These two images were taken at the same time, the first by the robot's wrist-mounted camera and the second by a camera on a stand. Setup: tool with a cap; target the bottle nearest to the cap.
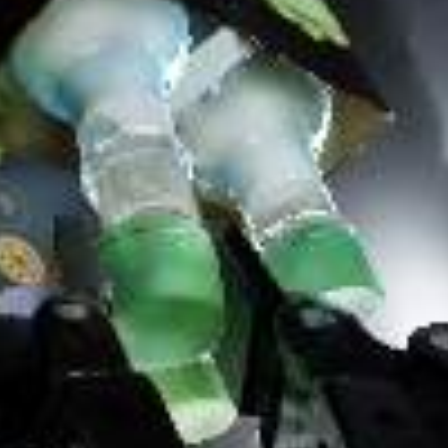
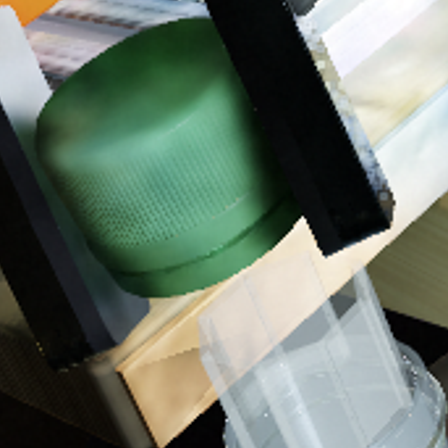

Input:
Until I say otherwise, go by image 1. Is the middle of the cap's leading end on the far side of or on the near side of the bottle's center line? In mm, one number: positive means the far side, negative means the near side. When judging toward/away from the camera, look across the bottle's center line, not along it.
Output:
-6.2
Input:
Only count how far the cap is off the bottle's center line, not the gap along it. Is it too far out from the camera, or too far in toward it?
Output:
Too far in toward the camera, 6.2 mm.
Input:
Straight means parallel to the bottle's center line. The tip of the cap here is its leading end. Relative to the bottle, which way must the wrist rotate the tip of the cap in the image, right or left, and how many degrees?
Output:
Left, 5.8 degrees
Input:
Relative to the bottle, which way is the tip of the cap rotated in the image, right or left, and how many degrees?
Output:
Right, 5.8 degrees
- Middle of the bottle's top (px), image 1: (153, 232)
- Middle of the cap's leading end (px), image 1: (149, 254)
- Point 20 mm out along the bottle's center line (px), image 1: (175, 309)
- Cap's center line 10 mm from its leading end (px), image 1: (155, 296)
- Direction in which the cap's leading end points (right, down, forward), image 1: [0.00, -0.70, 0.72]
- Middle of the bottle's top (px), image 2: (282, 308)
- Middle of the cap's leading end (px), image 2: (212, 219)
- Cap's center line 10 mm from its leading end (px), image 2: (170, 148)
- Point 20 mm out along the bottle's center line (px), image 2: (216, 157)
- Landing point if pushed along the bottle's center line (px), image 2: (245, 294)
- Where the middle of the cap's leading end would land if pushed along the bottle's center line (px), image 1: (138, 216)
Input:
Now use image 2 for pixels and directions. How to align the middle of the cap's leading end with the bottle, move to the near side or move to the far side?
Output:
Near side
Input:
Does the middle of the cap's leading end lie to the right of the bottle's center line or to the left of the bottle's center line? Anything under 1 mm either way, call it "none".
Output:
Left
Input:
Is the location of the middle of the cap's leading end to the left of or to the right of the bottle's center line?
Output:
Left
